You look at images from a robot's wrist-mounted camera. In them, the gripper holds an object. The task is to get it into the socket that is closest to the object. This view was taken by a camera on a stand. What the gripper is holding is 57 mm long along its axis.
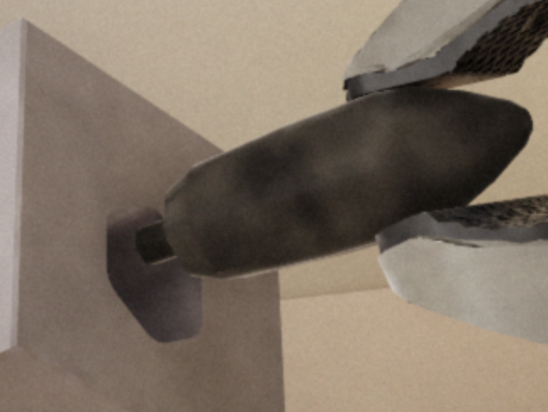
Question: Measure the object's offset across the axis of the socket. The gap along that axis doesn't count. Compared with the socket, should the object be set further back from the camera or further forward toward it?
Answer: Further back
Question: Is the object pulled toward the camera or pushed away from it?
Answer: pulled
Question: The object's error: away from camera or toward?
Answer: Toward the camera.
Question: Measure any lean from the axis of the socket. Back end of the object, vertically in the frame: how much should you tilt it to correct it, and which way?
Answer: 7°, up
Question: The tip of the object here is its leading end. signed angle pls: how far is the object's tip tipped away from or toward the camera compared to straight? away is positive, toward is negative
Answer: -3°
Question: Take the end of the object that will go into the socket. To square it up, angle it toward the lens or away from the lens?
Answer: Away from the lens
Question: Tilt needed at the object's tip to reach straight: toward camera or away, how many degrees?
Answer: Away, 3°
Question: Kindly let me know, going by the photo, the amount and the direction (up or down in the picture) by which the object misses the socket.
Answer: Up, 3.8 mm
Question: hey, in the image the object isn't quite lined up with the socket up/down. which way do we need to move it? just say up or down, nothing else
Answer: down
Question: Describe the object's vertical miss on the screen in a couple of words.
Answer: Too far up
